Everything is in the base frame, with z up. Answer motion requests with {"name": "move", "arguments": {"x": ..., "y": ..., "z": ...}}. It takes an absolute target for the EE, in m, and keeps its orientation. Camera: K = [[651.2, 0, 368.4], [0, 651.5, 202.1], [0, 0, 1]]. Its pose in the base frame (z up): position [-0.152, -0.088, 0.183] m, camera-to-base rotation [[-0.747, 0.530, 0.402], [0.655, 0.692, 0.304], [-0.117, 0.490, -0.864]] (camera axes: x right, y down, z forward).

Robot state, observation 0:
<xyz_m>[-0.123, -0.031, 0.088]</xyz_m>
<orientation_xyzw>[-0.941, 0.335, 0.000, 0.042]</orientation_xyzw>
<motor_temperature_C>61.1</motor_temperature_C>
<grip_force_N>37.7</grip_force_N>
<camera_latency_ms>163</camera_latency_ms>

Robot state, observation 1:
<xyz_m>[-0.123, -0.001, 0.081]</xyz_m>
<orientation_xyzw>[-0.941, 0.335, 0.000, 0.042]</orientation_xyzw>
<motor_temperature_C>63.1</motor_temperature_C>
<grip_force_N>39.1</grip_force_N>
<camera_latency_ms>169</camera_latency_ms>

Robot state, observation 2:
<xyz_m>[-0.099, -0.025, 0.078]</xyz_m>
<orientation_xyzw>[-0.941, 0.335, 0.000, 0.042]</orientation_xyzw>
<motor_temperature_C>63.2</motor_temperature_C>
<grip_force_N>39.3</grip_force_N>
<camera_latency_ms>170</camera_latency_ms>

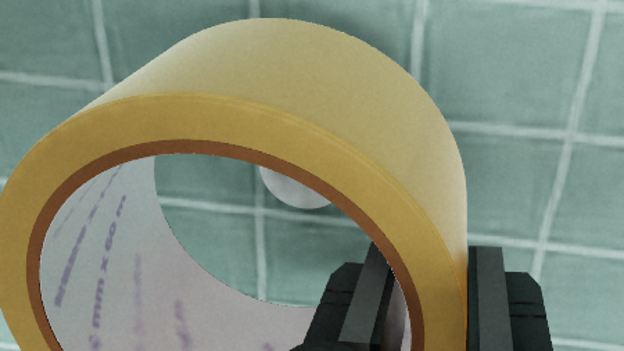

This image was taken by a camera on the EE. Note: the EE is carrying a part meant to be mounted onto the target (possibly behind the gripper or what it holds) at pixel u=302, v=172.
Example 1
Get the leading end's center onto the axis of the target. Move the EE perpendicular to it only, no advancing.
{"name": "move", "arguments": {"x": -0.093, "y": -0.021, "z": 0.078}}
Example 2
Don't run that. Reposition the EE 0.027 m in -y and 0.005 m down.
{"name": "move", "arguments": {"x": -0.099, "y": -0.052, "z": 0.073}}
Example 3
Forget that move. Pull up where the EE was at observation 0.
[-0.123, -0.031, 0.088]
